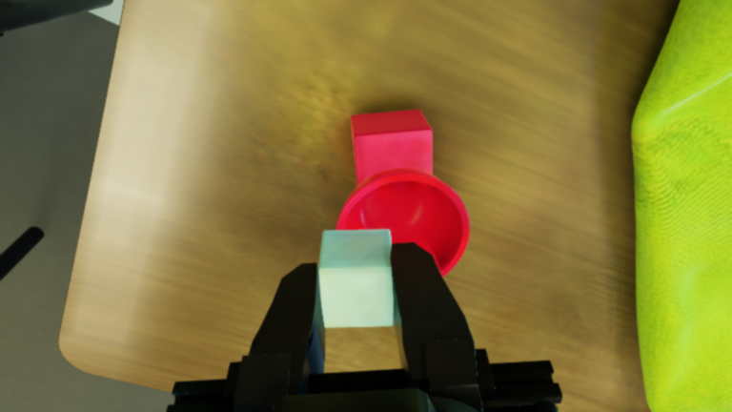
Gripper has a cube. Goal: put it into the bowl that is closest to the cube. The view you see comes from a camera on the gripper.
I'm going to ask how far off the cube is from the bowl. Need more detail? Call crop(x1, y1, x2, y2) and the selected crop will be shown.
crop(240, 80, 560, 400)
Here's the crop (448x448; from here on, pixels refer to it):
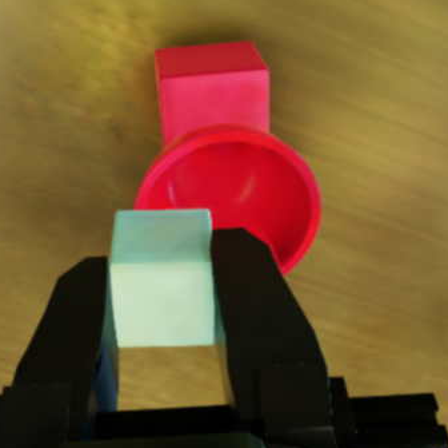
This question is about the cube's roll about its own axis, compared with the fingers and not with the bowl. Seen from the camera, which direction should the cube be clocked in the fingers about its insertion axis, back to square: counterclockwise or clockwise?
counterclockwise
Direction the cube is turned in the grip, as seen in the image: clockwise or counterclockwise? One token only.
clockwise
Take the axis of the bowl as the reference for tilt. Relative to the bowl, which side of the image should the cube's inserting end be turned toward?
Left
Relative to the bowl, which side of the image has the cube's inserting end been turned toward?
Right
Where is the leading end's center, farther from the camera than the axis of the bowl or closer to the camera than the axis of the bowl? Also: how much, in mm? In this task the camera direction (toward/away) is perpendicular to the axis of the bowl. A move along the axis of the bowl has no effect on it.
4.4 mm farther
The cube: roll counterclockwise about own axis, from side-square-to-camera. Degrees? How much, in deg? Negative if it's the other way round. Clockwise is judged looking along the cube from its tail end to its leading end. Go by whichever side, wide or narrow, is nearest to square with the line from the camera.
2
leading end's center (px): (163, 248)
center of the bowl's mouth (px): (228, 219)
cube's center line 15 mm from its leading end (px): (163, 284)
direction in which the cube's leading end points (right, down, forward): [-0.01, -0.46, 0.89]
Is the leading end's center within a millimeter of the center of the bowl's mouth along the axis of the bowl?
yes
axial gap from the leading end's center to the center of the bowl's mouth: 0.9 mm
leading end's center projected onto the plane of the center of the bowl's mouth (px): (163, 246)
